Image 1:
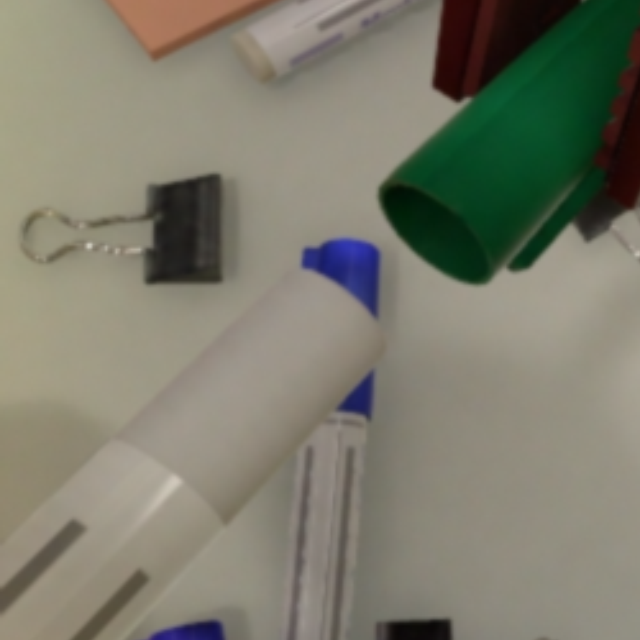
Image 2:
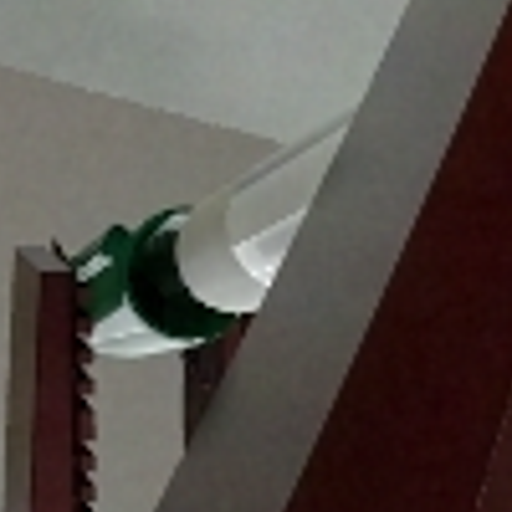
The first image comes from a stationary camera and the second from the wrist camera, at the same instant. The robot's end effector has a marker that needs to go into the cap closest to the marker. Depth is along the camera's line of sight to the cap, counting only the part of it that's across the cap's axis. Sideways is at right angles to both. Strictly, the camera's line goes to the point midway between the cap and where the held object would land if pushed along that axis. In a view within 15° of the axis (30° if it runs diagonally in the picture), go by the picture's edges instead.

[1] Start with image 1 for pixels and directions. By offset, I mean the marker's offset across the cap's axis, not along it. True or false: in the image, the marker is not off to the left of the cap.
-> False
